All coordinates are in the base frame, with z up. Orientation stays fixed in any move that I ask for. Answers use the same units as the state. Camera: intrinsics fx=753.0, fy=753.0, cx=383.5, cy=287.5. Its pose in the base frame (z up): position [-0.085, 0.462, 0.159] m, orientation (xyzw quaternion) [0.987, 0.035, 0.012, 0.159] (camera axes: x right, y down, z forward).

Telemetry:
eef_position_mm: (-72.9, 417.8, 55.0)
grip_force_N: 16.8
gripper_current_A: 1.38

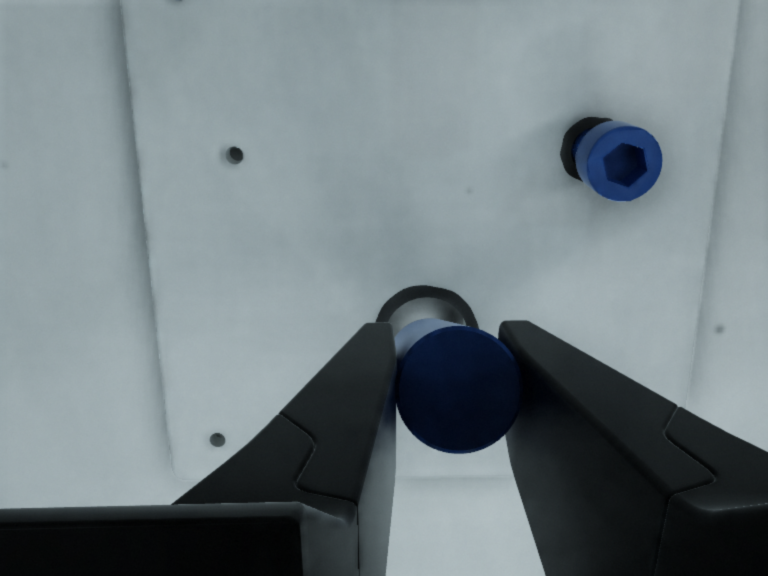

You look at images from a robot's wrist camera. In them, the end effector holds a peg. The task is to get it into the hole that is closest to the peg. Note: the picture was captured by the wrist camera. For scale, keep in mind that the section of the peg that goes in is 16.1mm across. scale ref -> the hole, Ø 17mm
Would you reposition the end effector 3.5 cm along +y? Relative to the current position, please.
(0.0, 35.0, 0.0)
